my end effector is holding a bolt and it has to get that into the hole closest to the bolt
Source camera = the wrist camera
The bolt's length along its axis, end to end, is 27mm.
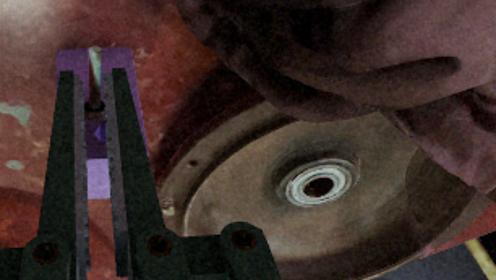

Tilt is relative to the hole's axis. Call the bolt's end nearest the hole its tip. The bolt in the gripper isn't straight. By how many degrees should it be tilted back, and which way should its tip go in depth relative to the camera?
7°, tip away from the camera
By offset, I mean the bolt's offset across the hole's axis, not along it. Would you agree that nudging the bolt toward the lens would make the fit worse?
Yes
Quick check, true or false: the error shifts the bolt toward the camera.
True
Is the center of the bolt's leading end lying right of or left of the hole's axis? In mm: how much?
Left, 4.5 mm
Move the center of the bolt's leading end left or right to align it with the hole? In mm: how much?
Right, 4.5 mm
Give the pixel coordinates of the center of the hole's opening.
(107, 133)
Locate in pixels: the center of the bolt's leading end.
(94, 114)
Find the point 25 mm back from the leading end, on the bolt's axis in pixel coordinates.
(92, 53)
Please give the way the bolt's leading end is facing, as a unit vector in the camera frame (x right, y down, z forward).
[0.00, 0.84, 0.55]
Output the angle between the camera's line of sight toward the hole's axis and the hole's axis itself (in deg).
46 degrees
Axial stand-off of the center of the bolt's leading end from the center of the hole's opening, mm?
15.1 mm
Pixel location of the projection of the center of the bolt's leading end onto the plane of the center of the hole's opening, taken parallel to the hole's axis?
(95, 144)
